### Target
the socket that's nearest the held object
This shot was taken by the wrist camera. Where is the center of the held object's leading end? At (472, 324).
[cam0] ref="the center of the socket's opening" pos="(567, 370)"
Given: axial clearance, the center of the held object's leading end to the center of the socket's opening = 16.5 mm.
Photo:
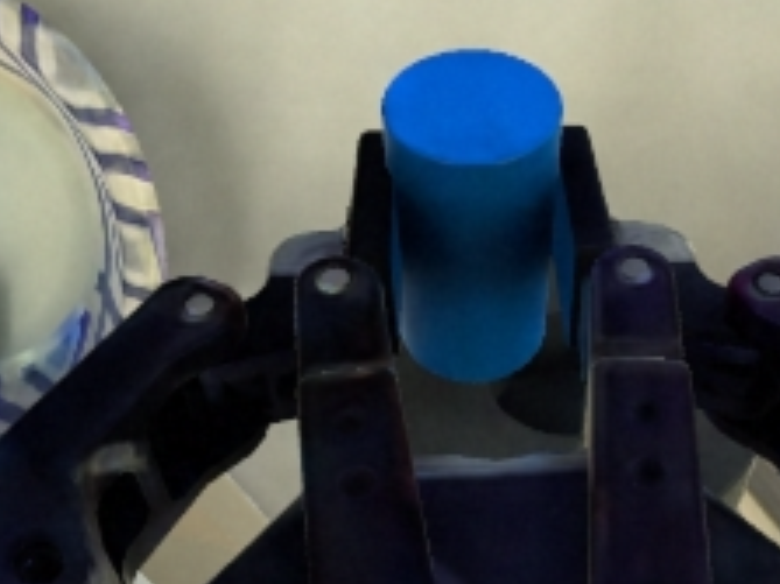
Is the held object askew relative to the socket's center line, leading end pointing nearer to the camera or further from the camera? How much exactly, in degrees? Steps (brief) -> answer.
If it were straight, the held object would be seen about 41° from end-on
It's seen about 37° from end-on
Its back end leans 41 - 37 = 4° nearer to the camera, so its leading end points further from the camera
=> 4° further
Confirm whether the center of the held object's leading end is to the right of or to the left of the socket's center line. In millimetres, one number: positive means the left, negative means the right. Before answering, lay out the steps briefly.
Leading end at (472, 324), socket at (567, 370)
Gap along the axis ≈ 16.5 mm
Pushed straight in, it lands at (474, 373)
Its miss has a component of 92.9 px to the left
Scale that way ≈ 4.65 px/mm
Offset = 92.9 / 4.65 = 20.0 mm
=> 20.0
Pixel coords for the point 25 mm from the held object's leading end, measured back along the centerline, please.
(472, 245)
